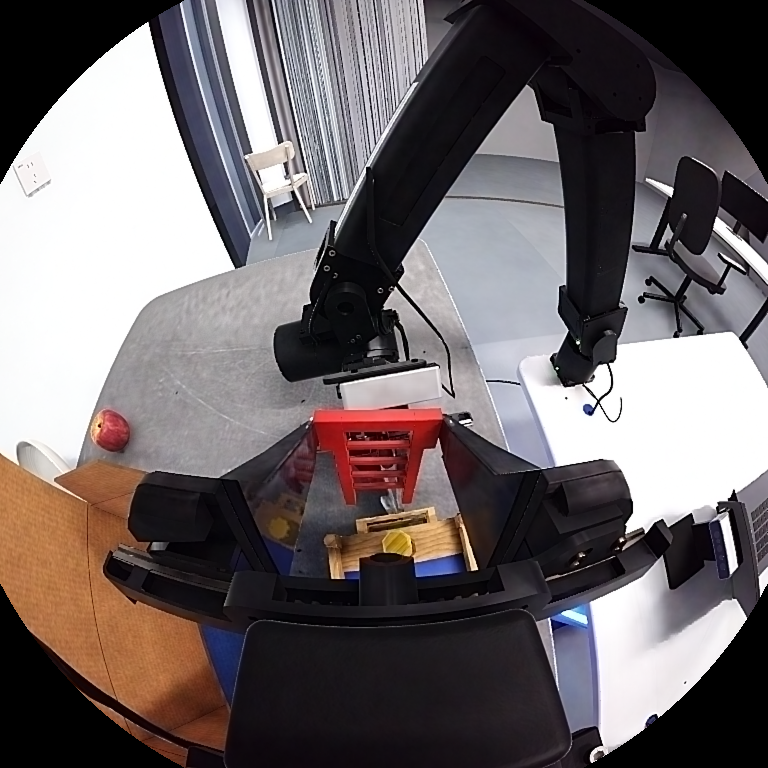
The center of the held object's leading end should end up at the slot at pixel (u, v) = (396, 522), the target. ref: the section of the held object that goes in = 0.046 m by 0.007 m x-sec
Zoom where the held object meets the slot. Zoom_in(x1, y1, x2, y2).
zoom_in(290, 380, 470, 560)
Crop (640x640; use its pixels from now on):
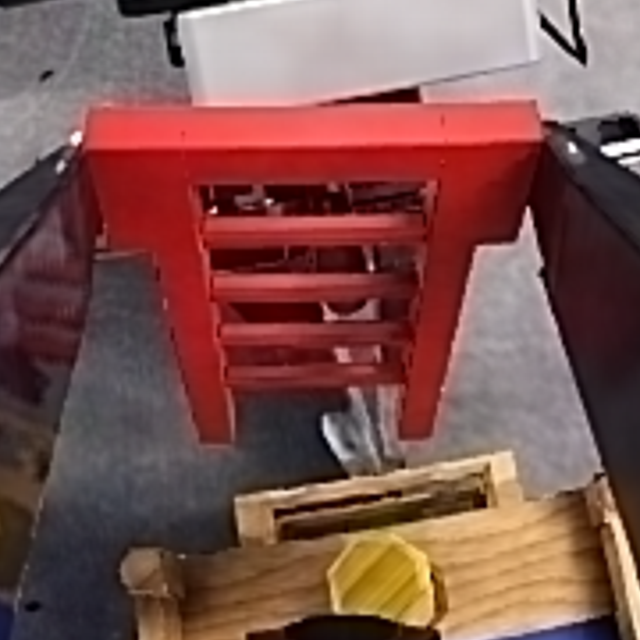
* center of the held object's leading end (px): (315, 436)
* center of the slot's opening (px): (377, 506)
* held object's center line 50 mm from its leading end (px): (314, 320)
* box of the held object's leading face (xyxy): [207, 421, 423, 447]
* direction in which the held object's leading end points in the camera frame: [-0.01, 0.71, 0.71]
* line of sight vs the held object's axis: 22°
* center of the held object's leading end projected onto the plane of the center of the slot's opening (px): (325, 454)
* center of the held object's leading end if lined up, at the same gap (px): (372, 492)
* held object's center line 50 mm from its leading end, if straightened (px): (281, 372)
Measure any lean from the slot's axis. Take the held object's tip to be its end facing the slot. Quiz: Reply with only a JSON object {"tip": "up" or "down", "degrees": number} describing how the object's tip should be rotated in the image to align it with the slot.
{"tip": "up", "degrees": 10}
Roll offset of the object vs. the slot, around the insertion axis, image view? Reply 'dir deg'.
cw 6
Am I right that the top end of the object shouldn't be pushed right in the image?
Yes
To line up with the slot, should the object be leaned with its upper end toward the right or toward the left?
Its upper end should be leaned toward the left.
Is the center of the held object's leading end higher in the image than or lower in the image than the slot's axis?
higher
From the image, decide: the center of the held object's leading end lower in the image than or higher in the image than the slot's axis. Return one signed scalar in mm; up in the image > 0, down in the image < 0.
12
